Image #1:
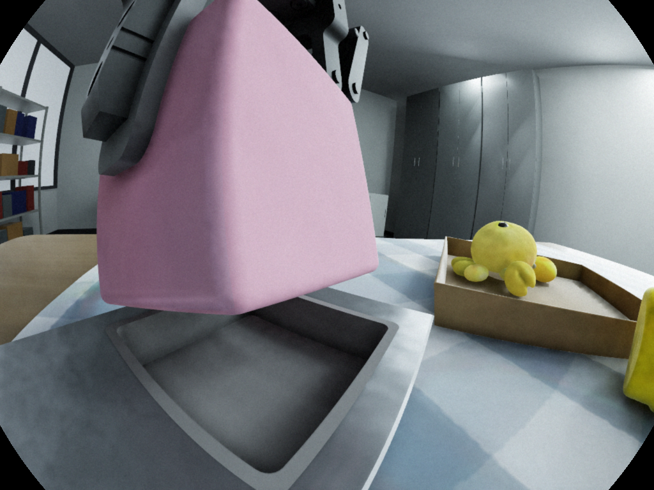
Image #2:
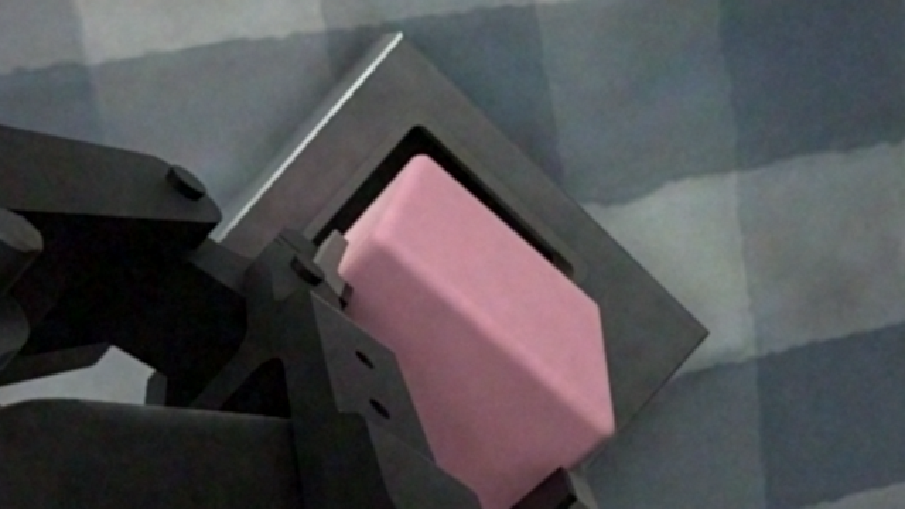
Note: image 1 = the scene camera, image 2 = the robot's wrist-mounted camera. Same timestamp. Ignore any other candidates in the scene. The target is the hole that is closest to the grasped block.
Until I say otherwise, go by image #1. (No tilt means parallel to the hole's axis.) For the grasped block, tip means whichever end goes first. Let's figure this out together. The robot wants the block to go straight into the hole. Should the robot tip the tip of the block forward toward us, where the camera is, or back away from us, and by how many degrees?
Back away from us, 20 degrees.

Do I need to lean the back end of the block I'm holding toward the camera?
Yes.

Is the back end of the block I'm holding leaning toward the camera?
No.

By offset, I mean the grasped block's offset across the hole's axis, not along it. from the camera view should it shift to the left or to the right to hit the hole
to the right

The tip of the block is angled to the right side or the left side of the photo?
It is angled to the right side.

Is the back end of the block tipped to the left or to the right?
left

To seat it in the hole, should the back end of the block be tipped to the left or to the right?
right
